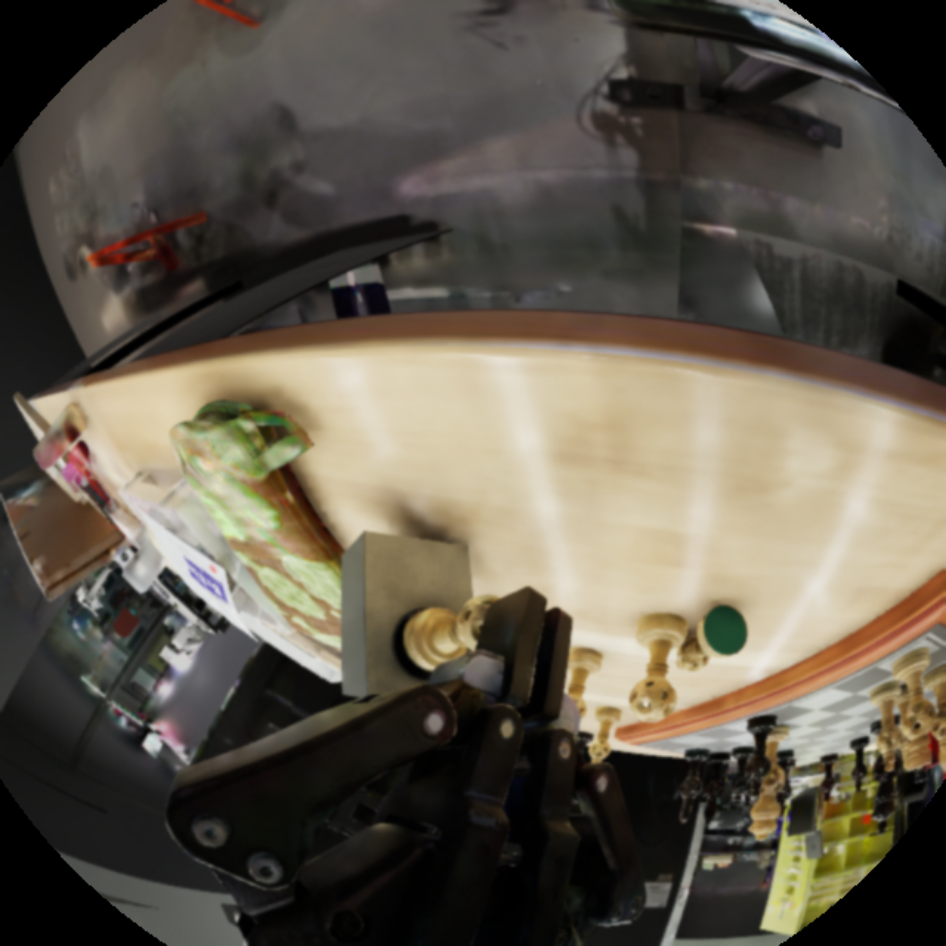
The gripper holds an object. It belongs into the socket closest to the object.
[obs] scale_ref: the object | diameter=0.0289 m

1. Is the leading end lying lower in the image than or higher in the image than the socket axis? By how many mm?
1.8 mm higher
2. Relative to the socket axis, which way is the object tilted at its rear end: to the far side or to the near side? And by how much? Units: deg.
1° to the far side
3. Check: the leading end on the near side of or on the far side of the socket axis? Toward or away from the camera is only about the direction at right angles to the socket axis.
Far side
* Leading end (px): (432, 640)
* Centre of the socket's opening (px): (427, 645)
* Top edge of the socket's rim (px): (419, 611)
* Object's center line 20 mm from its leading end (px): (456, 634)
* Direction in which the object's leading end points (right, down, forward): [-0.56, 0.47, 0.68]
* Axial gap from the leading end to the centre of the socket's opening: 2.5 mm
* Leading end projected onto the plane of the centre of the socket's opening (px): (430, 640)
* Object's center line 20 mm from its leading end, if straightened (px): (455, 634)
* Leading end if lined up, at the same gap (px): (430, 644)
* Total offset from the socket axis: 2.4 mm
